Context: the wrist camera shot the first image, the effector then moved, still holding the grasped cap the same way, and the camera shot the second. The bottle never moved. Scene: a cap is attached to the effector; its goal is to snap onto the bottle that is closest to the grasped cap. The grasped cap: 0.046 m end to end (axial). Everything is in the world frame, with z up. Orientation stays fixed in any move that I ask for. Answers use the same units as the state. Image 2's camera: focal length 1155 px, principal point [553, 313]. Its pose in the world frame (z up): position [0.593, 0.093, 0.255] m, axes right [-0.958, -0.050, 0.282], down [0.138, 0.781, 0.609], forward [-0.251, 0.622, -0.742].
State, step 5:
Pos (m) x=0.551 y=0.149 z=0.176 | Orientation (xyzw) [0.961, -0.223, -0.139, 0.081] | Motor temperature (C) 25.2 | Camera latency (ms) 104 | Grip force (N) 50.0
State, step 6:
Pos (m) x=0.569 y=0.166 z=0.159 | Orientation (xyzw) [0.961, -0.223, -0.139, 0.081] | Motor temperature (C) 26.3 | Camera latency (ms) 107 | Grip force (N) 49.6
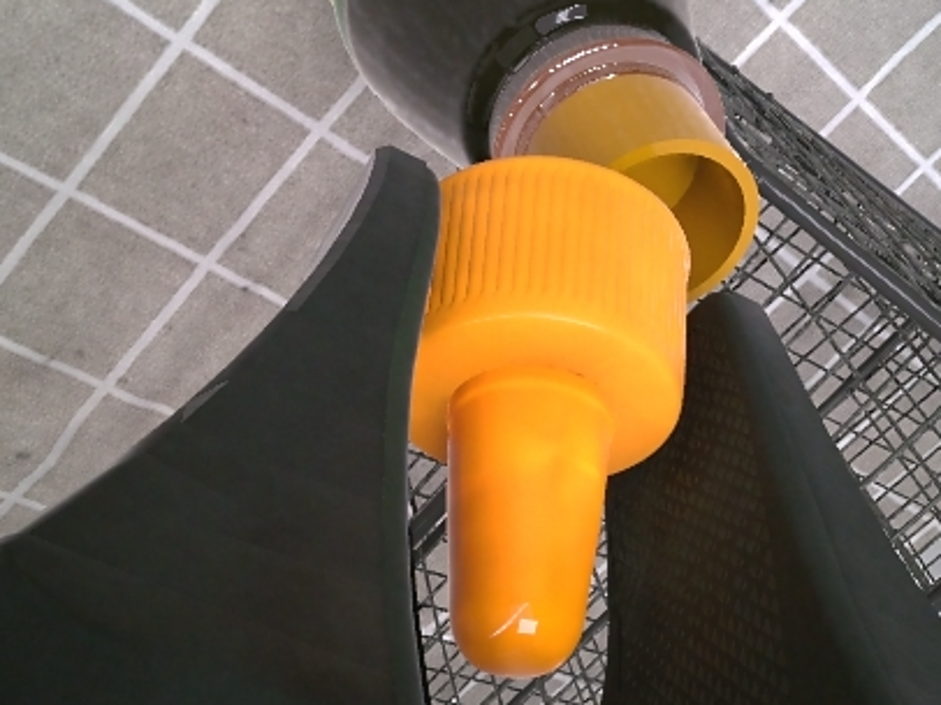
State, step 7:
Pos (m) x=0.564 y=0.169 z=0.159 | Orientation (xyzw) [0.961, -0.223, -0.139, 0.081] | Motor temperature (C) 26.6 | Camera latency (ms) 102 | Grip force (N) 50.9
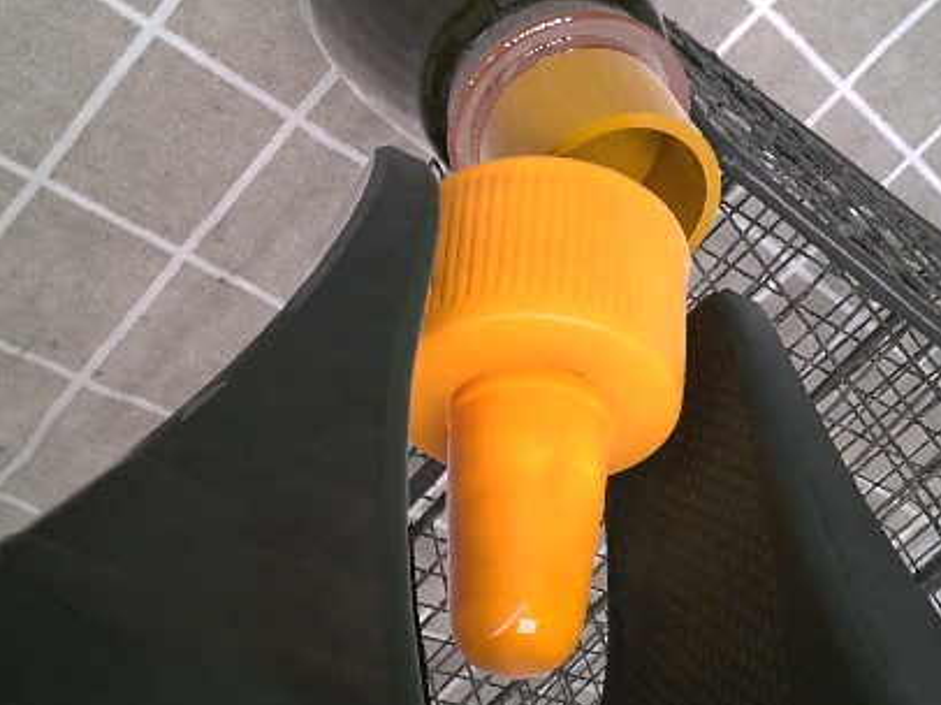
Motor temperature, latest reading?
26.6 C
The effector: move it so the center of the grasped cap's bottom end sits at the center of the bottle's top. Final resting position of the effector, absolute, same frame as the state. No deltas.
x=0.553 y=0.168 z=0.153
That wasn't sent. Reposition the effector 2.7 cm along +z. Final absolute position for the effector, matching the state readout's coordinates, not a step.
x=0.564 y=0.169 z=0.186
